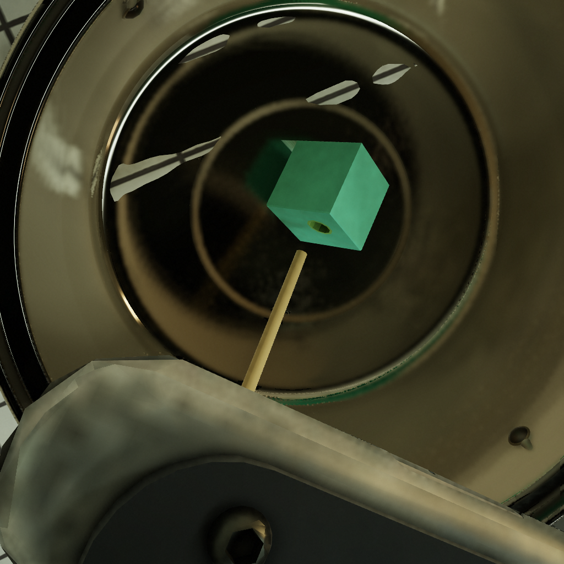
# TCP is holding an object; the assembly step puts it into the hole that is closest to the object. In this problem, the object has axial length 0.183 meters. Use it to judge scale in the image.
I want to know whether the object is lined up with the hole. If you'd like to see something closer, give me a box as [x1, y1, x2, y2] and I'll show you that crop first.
[230, 180, 370, 320]
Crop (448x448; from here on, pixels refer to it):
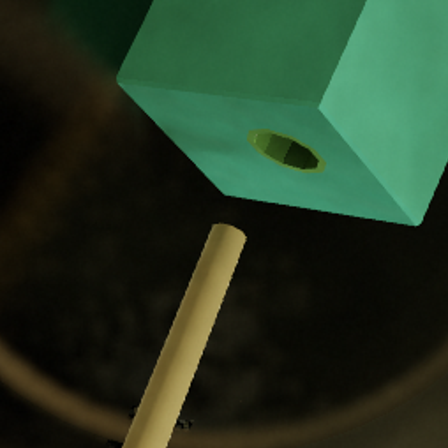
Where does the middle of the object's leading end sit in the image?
[229, 233]
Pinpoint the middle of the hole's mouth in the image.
[286, 151]
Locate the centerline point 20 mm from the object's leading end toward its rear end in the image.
[171, 379]
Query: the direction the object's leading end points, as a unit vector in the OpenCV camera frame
[0.35, -0.86, 0.38]
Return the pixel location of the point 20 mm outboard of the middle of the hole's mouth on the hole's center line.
[219, 298]
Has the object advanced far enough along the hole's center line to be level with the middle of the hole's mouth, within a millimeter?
no
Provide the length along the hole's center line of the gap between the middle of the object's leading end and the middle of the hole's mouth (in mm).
11.7 mm
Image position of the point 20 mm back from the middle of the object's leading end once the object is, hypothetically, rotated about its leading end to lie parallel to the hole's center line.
[160, 382]
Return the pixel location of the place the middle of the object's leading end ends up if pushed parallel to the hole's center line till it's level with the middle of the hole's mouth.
[267, 149]
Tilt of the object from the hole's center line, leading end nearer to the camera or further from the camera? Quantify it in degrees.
further, 7.5 deg
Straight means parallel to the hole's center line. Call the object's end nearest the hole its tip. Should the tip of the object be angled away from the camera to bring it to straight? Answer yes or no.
no
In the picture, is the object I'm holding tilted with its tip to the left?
Yes
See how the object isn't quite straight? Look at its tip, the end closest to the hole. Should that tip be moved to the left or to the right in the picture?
Right
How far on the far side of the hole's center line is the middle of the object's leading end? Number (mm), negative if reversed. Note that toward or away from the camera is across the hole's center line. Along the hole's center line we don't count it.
1.9
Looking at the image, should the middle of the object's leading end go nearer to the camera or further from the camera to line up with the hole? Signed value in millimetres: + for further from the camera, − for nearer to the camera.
-1.9
